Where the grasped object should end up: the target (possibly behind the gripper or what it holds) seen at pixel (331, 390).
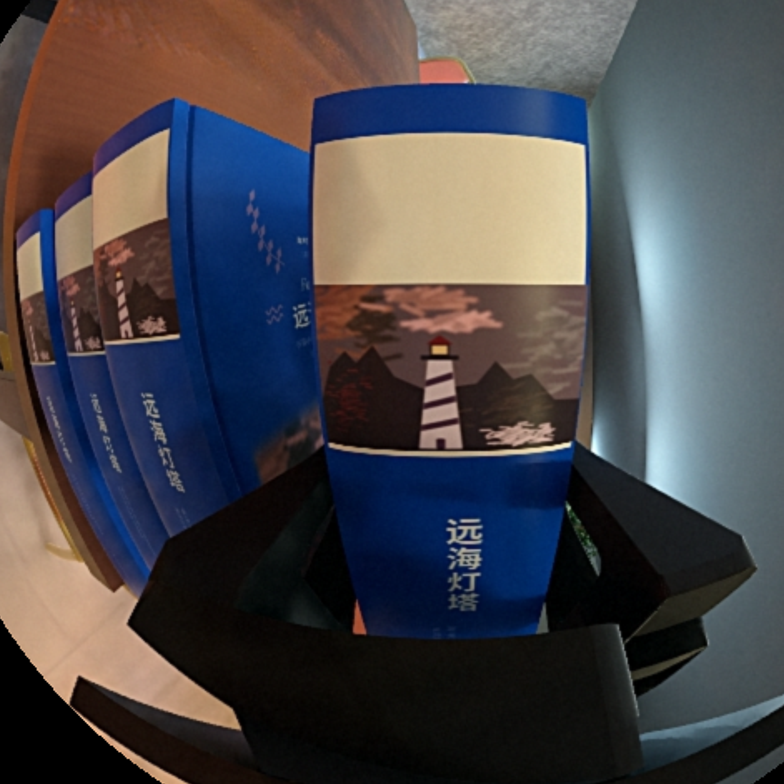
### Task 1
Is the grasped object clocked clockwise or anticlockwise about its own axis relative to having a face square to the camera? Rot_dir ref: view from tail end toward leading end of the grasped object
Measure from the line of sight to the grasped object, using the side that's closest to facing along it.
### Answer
anticlockwise
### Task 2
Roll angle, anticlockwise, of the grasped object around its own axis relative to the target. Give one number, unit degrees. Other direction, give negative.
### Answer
0.6
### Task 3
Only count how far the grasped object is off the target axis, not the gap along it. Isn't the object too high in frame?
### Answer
No
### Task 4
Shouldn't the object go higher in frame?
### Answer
Yes
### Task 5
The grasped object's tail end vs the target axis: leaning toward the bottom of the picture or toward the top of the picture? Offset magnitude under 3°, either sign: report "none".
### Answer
none
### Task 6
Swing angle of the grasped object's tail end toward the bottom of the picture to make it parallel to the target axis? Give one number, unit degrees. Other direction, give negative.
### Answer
-0.8
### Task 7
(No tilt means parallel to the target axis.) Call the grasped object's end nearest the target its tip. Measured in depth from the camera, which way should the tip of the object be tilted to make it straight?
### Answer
Away from the camera
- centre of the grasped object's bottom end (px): [391, 443]
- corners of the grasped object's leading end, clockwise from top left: [313, 97], [407, 205], [416, 518], [395, 718]
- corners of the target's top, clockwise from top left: [174, 95], [370, 182], [407, 490], [320, 672]
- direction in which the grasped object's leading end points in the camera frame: [-1.00, 0.00, -0.02]
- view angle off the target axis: 61.4°
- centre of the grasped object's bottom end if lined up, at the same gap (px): [390, 390]
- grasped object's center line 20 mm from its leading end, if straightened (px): [437, 443]
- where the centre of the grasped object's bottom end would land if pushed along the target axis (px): [332, 440]
